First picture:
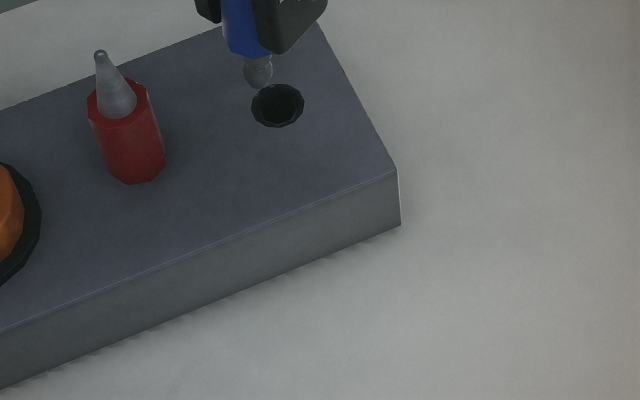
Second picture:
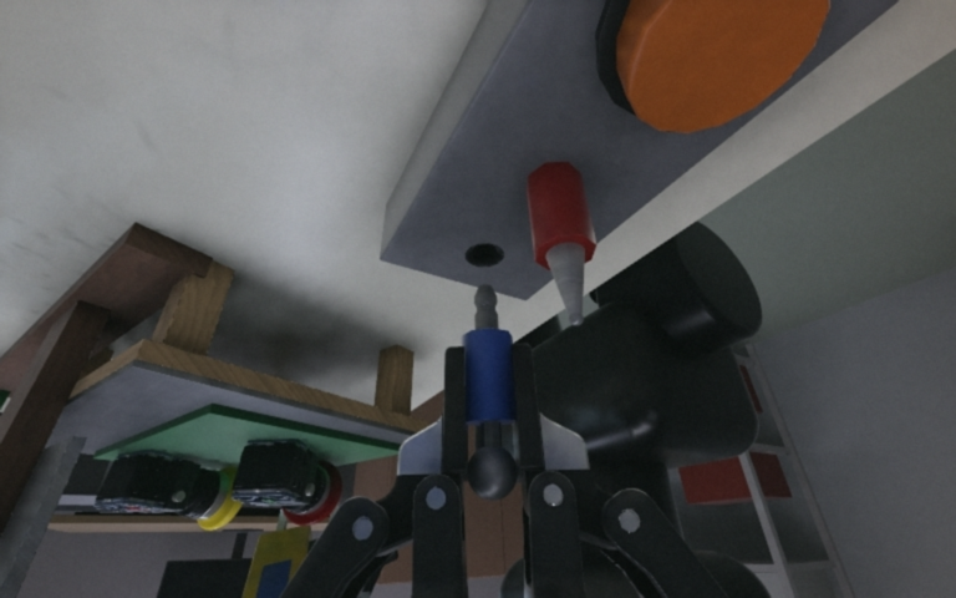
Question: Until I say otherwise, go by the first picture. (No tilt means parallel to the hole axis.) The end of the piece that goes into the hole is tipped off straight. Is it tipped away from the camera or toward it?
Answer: toward
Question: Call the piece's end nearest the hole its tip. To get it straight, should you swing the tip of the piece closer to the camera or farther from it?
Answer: farther
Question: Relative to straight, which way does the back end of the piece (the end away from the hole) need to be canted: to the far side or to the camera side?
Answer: Camera side
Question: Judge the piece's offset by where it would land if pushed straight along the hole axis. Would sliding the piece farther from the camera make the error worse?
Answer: No
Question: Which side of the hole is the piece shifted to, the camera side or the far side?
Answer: The camera side, 4.3 mm.
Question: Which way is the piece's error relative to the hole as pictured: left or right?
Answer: Left
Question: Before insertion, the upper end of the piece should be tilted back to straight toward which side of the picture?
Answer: Left
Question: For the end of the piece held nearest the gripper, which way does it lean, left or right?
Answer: right
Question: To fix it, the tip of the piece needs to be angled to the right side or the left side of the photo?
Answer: It needs to be angled to the right side.
